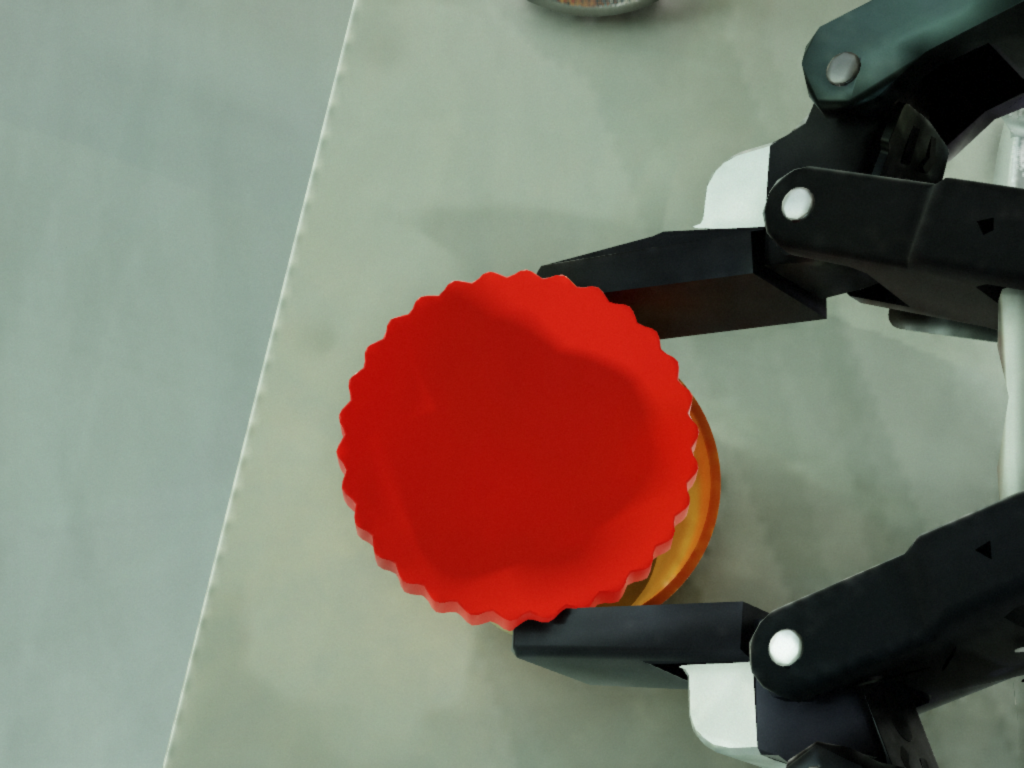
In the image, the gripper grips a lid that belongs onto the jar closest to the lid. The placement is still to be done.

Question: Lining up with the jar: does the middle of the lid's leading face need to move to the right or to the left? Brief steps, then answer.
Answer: Lower end at (517, 454), jar at (564, 480)
Gap along the axis ≈ 8.8 mm
Pushed straight on, it lands at (517, 466)
Its miss has a component of 47.0 px to the left
Scale that way ≈ 6.94 px/mm
Offset = 47.0 / 6.94 = 6.8 mm
Final answer: Right
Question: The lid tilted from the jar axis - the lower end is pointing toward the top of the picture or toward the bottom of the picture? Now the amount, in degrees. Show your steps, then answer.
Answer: Lower end at (517, 454)
10 mm back along its center line: (518, 436)
If it were straight, that would be at (518, 440)
The difference has a component of 4.3 px toward the top of the picture
At about 7.17 px/mm, that's 4.3 / 7.17 = 0.6 mm
Its rear end leans asin(0.6 / 10) = 3° that way, so its lower end points toward the bottom of the picture
Final answer: Down, 3°
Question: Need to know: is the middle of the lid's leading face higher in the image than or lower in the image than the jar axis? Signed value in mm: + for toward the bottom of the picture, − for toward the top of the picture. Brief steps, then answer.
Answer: Lower end at (517, 454), jar at (564, 480)
Gap along the axis ≈ 8.8 mm
Pushed straight on, it lands at (517, 466)
Its miss has a component of 13.5 px toward the top of the picture
Scale that way ≈ 6.83 px/mm
Offset = 13.5 / 6.83 = 2.0 mm
Final answer: -2.0
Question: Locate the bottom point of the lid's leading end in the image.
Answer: (517, 631)
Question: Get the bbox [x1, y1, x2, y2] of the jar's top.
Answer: [409, 328, 720, 637]
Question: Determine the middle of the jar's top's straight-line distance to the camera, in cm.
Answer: 35.7 cm
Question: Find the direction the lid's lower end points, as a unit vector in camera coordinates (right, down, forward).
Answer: [0.00, 0.28, 0.96]
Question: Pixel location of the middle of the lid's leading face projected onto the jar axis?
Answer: (566, 468)
